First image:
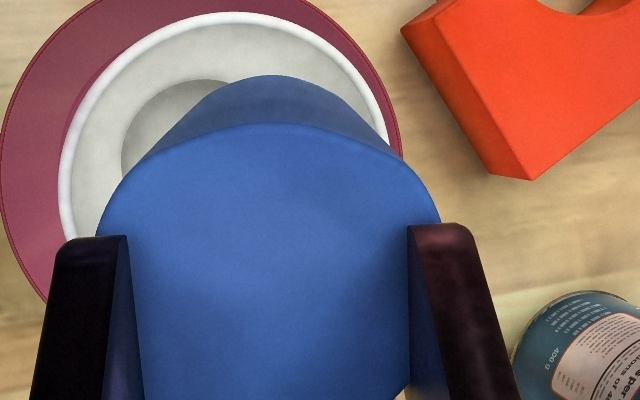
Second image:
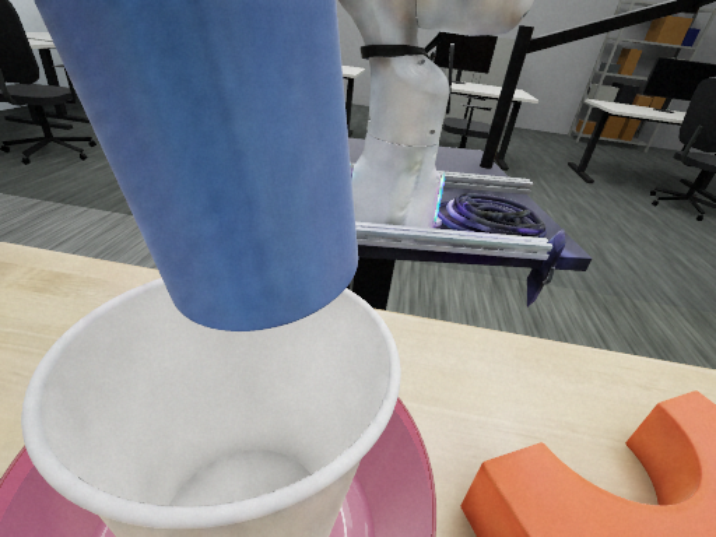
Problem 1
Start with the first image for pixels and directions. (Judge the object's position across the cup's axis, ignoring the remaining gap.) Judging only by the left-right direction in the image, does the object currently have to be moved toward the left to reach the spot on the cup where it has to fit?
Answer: Yes
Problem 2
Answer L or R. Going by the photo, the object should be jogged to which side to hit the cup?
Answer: L
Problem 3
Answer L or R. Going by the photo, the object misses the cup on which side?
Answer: R
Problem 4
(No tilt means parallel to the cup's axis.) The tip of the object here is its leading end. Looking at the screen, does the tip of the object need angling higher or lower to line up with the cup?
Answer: Lower
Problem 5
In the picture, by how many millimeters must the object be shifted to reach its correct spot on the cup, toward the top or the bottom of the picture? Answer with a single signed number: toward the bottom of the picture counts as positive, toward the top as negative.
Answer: +5 mm
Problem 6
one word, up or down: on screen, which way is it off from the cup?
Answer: up
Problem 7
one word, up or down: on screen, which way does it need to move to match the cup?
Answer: down
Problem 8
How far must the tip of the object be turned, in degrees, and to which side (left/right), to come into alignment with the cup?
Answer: 9 degrees, left
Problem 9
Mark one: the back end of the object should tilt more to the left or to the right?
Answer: right
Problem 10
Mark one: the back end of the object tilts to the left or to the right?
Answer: left
